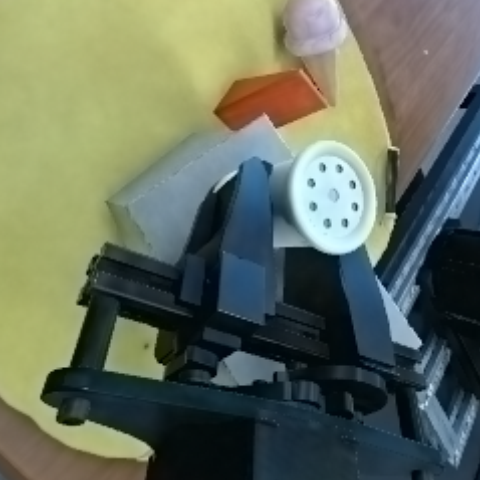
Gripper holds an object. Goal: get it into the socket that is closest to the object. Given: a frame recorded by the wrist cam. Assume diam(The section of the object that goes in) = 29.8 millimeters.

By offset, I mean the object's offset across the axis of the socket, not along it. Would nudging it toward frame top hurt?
Yes
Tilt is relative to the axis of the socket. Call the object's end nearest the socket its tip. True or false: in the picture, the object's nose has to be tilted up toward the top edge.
True
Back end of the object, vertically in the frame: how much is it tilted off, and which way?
5°, up
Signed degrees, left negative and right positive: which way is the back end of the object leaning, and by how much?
+20°
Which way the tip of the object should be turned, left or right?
It should be turned to the right.
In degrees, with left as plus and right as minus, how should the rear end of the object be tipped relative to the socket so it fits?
+20°
